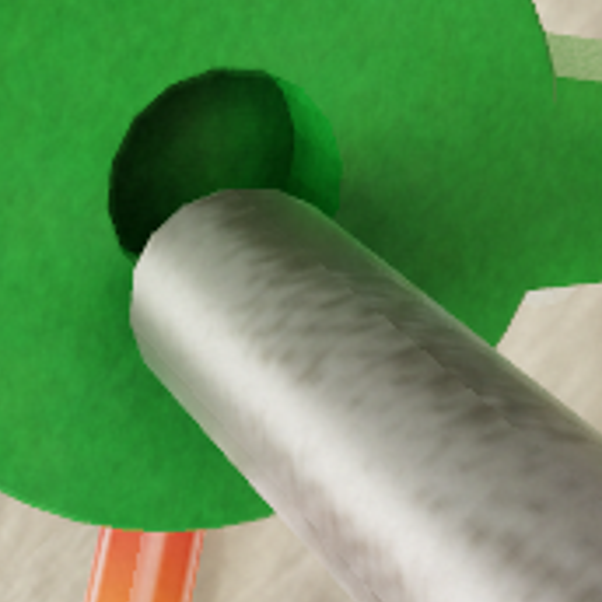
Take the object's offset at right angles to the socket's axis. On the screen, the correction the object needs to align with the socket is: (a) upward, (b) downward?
(a) upward

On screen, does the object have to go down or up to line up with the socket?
Up

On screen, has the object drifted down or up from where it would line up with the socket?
Down
